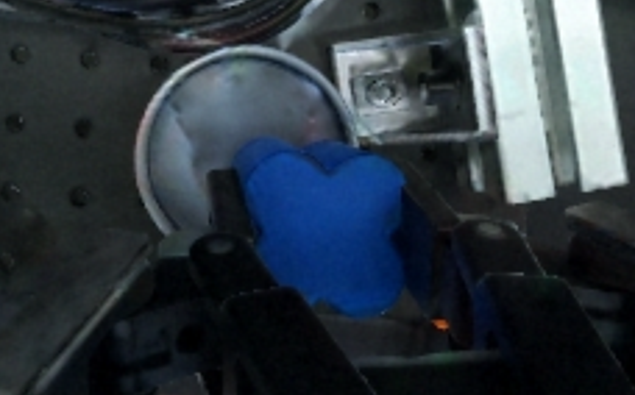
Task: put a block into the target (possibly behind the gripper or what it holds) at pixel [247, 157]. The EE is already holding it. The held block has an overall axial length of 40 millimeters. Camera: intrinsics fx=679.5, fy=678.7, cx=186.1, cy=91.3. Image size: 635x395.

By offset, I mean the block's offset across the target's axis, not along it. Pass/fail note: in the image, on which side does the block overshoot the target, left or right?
Right

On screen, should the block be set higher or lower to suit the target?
higher
